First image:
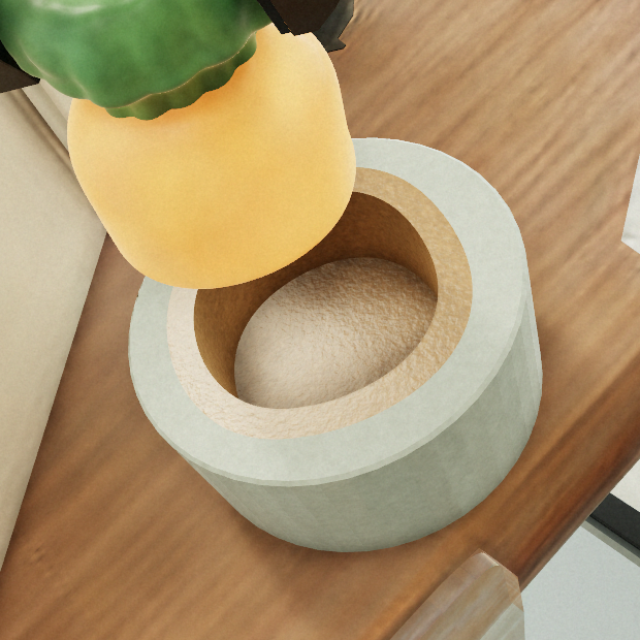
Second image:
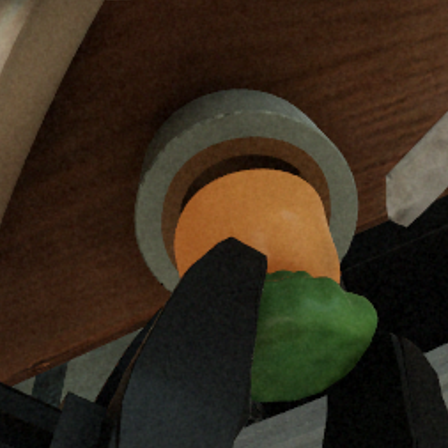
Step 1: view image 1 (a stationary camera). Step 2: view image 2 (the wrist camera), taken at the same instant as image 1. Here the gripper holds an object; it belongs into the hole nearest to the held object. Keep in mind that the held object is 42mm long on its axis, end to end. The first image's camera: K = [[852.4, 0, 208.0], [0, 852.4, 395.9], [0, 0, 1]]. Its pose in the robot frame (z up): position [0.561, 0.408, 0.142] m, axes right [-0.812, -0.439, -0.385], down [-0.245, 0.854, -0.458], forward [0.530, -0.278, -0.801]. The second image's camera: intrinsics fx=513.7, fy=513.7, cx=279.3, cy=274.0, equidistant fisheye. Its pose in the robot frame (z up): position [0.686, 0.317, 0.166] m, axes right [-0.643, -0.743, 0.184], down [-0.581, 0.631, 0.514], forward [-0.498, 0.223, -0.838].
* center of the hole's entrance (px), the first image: [309, 294]
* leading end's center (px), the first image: [227, 176]
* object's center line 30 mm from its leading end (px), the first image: [158, 20]
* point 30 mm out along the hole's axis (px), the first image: [245, 171]
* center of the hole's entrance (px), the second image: [249, 222]
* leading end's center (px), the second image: [251, 237]
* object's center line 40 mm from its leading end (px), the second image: [293, 358]
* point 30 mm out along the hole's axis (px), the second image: [265, 275]
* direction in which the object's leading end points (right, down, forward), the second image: [-0.23, -0.62, 0.75]
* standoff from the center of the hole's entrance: 23.9 mm
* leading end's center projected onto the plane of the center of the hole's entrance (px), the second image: [240, 199]
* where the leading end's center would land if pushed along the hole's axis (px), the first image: [279, 270]
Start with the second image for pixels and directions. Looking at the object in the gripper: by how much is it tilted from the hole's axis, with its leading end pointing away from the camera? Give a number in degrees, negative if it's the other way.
-9
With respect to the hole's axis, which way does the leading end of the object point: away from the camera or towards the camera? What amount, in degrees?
towards, 9°
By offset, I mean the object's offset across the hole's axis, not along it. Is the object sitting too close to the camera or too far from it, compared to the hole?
Too close
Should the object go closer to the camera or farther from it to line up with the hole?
Farther
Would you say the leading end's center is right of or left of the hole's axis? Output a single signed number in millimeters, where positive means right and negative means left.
-0.5
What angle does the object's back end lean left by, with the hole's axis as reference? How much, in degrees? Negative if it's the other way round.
-1
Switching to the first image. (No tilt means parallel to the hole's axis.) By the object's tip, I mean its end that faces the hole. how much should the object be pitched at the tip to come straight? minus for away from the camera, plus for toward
+8°
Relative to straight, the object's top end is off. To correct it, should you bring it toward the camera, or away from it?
away
